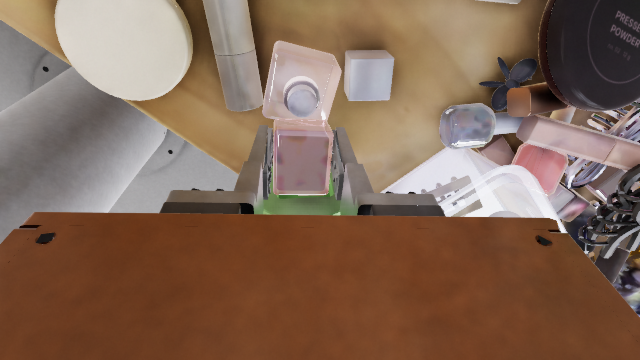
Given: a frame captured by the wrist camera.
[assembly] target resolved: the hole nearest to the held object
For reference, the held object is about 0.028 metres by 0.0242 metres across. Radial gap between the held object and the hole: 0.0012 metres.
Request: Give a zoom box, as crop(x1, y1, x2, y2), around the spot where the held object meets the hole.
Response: crop(230, 100, 380, 250)
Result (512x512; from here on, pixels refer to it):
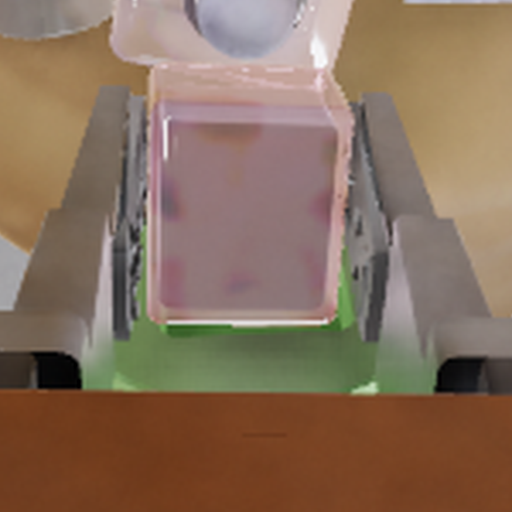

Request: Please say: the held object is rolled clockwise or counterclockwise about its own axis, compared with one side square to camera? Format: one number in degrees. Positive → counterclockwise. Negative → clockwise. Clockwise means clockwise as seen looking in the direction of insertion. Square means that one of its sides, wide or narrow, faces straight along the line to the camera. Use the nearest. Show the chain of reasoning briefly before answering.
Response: Across its leading end, its midline runs from [146, 291] to [326, 293]
Square to the camera, that would run from [146, 287] to [327, 296]
So it's rolled about 5° counterclockwise
So: +5

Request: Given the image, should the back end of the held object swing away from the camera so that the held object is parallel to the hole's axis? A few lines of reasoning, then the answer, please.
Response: If it were straight, the held object would be seen about 57° from end-on
It's seen about 64° from end-on
Its back end leans 64 - 57 = 7° away from the camera, so its leading end points towards the camera
So: no

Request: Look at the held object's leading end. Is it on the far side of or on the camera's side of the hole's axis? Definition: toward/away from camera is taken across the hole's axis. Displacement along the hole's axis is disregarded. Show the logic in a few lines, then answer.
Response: Leading end at [237, 292], hole at [254, 287]
Gap along the axis ≈ 5.1 mm
Pushed straight in, it lands at [238, 319]
Its miss has a component of 31.8 px towards the camera
Scale that way ≈ 3.45 px/mm
Offset = 31.8 / 3.45 = 9.2 mm
So: camera's side

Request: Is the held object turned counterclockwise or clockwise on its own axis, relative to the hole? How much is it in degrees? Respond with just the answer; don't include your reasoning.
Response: counterclockwise, 2 degrees

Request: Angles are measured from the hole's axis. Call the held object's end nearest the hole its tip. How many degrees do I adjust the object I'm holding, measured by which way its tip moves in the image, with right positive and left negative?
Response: 4°

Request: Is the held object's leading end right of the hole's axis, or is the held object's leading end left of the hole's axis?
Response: left

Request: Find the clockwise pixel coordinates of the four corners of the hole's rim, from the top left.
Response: [162, 248], [337, 241], [355, 329], [159, 338]

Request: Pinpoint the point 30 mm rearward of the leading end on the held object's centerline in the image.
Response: [247, 105]

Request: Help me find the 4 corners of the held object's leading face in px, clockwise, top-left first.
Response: [146, 258], [316, 261], [337, 329], [146, 327]

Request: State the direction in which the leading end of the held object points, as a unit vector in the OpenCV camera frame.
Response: [-0.07, 0.91, 0.42]

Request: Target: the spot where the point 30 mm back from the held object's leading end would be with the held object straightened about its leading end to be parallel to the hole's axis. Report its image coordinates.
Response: [231, 115]
